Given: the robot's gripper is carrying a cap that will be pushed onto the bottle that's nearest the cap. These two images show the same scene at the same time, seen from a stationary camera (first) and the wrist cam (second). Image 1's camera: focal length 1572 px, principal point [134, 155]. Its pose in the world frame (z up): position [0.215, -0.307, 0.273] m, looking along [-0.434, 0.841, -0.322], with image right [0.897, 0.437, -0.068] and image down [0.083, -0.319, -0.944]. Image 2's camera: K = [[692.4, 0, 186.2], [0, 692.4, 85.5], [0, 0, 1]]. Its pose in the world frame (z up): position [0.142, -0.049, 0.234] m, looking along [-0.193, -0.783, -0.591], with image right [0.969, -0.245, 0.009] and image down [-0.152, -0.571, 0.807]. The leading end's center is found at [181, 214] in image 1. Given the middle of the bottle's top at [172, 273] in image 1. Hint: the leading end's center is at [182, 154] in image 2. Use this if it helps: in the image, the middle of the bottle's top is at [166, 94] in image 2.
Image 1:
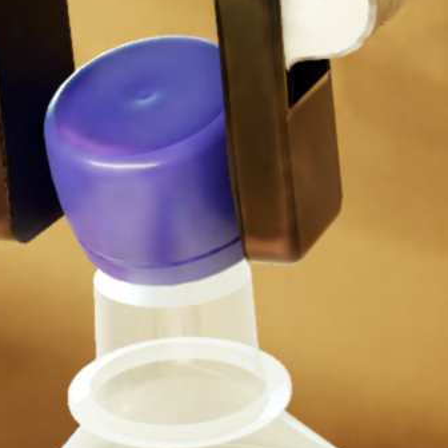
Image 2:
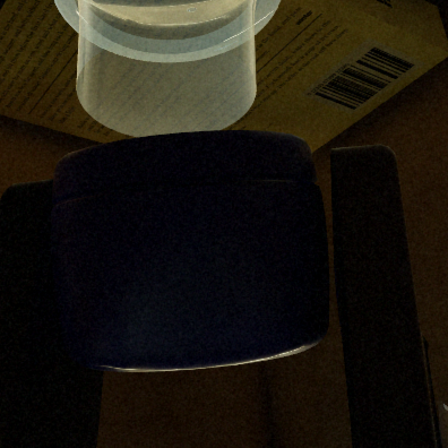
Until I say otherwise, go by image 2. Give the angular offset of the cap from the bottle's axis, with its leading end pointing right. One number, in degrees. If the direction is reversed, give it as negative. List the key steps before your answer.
Leading end at [182, 154]
20 mm back along its center line: [196, 331]
If it were straight, that would be at [183, 324]
The difference has a component of 15.1 px right
At about 9.37 px/mm, that's 15.1 / 9.37 = 1.6 mm
Its tail end leans asin(1.6 / 20) = 5° that way, so its leading end points left
Answer: -5
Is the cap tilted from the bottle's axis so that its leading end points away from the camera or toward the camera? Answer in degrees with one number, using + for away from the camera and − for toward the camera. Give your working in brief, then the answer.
If it were straight, the cap would be seen about 59° from end-on
It's seen about 81° from end-on
Its tail end leans 81 - 59 = 22° away from the camera, so its leading end points toward the camera
Answer: -22
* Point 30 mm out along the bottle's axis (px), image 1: [159, 74]
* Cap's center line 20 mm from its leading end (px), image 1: [148, 106]
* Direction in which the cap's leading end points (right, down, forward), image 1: [0.24, 0.75, 0.61]
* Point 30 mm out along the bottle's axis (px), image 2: [164, 333]
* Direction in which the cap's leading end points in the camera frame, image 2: [-0.08, -0.97, 0.25]
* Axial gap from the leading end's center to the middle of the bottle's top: 9.3 mm
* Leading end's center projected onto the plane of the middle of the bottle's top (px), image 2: [181, 91]
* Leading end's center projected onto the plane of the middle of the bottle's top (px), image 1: [185, 275]
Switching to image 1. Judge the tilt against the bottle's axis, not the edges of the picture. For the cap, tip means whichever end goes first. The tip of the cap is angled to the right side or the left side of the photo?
It is angled to the right side.
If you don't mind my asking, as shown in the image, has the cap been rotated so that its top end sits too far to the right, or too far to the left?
Its top end sits 10° too far to the left.
